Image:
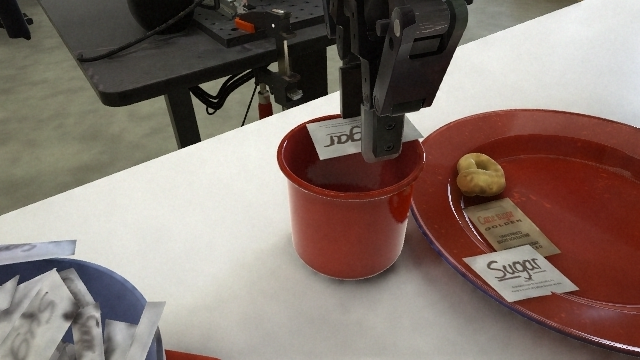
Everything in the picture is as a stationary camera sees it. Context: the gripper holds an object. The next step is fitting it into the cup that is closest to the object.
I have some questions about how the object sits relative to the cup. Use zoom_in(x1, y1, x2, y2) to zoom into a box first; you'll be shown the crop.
zoom_in(220, 0, 540, 320)
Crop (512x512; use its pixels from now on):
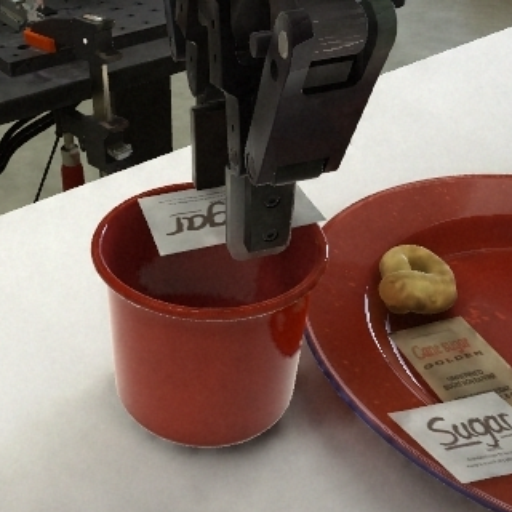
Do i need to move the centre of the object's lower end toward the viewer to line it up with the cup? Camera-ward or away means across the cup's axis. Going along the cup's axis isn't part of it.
No
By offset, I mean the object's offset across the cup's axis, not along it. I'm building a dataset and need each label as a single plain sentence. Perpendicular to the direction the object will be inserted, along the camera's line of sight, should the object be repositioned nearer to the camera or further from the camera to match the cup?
It should be repositioned further from the camera.
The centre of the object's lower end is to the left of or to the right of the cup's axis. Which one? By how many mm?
4.5 mm right
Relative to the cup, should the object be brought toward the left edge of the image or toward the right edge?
It should be brought toward the left edge.
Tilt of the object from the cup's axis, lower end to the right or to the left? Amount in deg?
4° right
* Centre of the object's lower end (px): [221, 213]
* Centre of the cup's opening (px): [209, 238]
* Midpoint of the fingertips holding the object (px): [234, 219]
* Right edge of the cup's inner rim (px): [319, 241]
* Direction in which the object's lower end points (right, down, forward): [0.09, 0.78, 0.62]
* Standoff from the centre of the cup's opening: 12.6 mm
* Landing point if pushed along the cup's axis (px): [220, 241]
